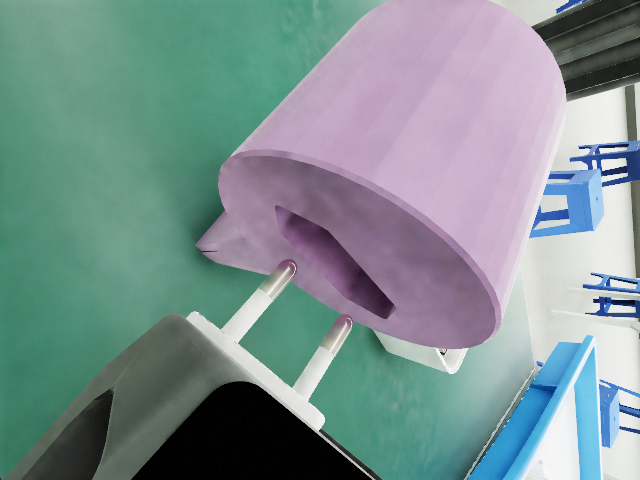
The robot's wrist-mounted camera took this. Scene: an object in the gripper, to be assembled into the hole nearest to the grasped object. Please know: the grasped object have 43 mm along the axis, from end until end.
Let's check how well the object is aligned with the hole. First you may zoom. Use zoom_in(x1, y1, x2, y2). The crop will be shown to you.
zoom_in(170, 170, 470, 470)
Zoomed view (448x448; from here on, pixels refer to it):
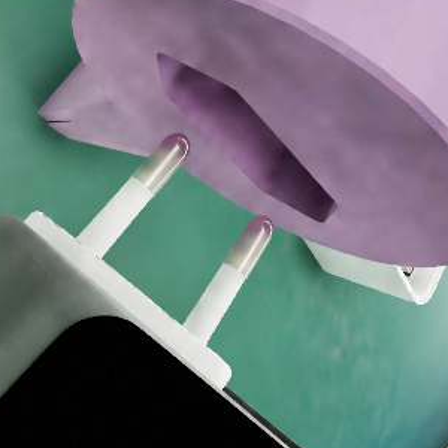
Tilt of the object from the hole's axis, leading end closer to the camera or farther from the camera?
Farther
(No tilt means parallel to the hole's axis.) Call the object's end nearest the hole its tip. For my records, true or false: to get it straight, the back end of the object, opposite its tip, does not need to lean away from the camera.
False
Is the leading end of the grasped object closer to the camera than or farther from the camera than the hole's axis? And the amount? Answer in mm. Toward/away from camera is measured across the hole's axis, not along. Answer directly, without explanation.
8.5 mm farther
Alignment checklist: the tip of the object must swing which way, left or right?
left
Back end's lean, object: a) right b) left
b
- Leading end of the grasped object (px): (227, 178)
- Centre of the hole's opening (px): (250, 149)
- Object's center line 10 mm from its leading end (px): (185, 236)
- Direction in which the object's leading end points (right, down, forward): [0.57, -0.71, 0.42]
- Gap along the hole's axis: 2.4 mm
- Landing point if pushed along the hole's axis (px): (236, 165)
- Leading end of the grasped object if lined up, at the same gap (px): (241, 164)
